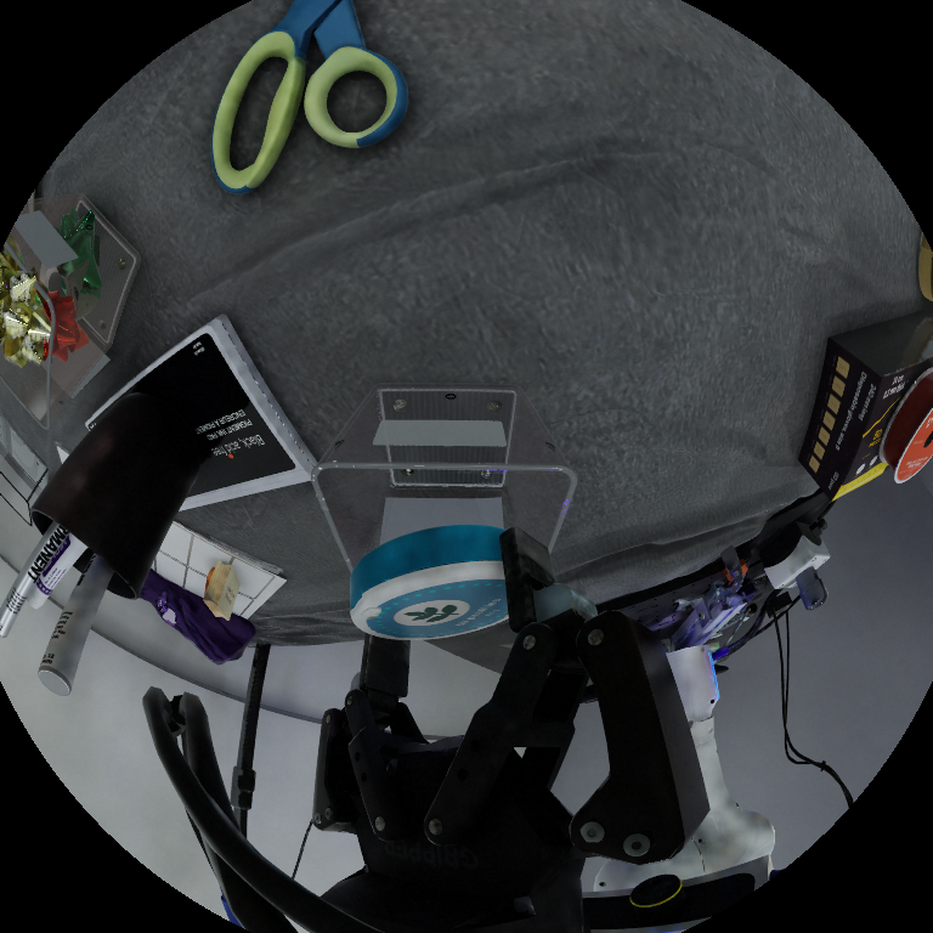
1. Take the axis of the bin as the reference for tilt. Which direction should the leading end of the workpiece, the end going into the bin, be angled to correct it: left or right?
right
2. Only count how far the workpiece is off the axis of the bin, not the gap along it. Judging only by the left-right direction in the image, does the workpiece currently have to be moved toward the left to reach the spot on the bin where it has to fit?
No
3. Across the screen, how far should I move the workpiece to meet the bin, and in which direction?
1 mm to the right
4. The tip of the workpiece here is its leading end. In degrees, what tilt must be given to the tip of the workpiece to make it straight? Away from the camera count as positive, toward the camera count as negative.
+4°
